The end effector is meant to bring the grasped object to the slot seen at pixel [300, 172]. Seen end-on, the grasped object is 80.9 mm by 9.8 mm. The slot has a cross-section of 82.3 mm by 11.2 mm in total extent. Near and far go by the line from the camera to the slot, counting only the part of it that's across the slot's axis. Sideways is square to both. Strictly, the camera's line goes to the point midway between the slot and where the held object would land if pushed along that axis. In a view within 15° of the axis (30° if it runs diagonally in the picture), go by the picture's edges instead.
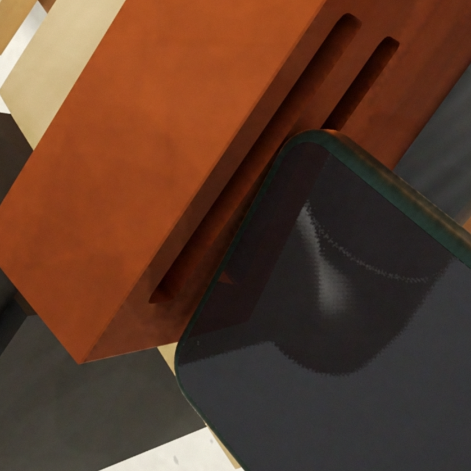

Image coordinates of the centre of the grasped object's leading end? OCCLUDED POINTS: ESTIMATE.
[236, 246]
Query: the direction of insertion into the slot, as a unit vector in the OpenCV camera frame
[-0.68, -0.58, 0.44]
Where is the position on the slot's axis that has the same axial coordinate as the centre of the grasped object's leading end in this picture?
[305, 176]
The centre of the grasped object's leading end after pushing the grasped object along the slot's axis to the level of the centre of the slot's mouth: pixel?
[232, 242]
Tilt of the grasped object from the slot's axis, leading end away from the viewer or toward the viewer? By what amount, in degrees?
6° away
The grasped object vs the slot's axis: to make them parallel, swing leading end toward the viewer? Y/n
Yes
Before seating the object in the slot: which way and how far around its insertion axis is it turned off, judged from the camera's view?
counterclockwise 9°
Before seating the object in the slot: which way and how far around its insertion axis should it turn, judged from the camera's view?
clockwise 9°
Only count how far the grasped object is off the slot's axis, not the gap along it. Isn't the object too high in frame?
No
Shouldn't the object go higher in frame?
Yes
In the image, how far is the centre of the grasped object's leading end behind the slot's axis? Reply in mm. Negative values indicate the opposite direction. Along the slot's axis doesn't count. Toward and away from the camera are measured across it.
-2
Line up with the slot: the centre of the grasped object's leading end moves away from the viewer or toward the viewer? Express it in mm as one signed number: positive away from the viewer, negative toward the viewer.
2
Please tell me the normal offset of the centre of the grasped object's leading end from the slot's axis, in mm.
25
